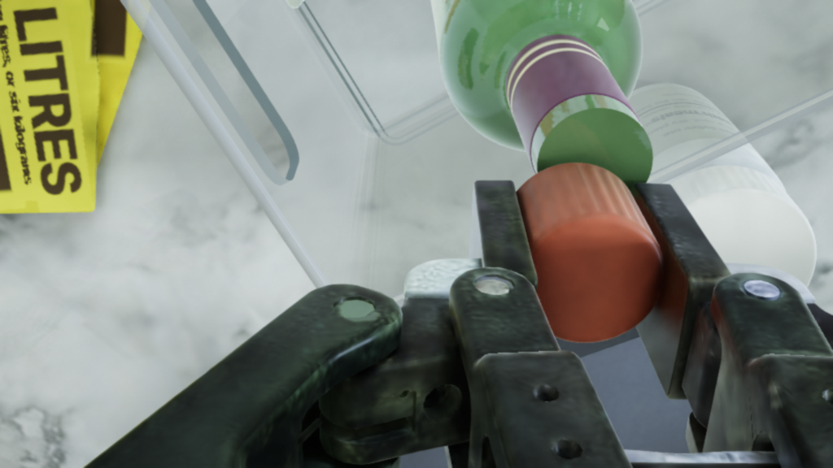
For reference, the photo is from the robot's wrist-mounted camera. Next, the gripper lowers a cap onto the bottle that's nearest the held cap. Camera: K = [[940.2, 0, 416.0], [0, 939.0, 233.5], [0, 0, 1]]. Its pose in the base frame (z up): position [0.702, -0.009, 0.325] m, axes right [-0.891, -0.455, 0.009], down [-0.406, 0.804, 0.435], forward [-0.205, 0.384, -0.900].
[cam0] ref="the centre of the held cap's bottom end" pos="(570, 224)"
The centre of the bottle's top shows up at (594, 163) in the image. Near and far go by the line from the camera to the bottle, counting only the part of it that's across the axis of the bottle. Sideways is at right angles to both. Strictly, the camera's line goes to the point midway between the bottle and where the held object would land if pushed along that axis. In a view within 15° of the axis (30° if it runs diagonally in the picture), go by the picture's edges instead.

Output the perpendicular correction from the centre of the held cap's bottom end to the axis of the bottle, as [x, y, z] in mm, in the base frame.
[1.1, -11.2, 0.0]

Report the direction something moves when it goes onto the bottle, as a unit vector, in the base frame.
[0.00, 0.00, -1.00]

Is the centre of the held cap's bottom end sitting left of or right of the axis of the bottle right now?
Left

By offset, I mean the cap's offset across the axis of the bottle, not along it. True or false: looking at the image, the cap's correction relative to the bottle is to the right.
True

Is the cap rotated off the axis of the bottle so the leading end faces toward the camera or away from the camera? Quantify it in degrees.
0°

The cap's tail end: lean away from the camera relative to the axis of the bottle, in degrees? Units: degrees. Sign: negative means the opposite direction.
0

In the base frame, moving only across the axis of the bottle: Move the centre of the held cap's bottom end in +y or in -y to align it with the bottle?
-y

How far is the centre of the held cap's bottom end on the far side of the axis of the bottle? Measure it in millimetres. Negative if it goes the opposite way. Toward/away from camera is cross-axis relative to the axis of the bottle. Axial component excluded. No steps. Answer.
7.8

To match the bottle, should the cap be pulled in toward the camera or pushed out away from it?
Pulled in

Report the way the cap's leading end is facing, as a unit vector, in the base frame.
[0.00, 0.00, -1.00]

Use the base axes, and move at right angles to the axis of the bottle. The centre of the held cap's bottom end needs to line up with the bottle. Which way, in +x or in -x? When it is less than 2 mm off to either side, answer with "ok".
ok

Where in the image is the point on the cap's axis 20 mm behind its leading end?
(589, 277)

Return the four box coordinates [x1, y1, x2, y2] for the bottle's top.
[536, 108, 653, 216]

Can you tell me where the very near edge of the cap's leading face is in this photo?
(545, 167)

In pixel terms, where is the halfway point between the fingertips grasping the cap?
(565, 232)

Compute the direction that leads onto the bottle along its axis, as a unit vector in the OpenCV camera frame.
[-0.01, -0.43, 0.90]

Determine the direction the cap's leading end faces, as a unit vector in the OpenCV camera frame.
[-0.01, -0.44, 0.90]

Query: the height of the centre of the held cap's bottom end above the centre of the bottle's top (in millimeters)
2.8 mm

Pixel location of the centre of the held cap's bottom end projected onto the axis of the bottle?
(597, 169)

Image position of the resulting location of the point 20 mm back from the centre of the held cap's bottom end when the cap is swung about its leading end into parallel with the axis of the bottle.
(589, 277)

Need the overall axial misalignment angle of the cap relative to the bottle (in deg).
0°
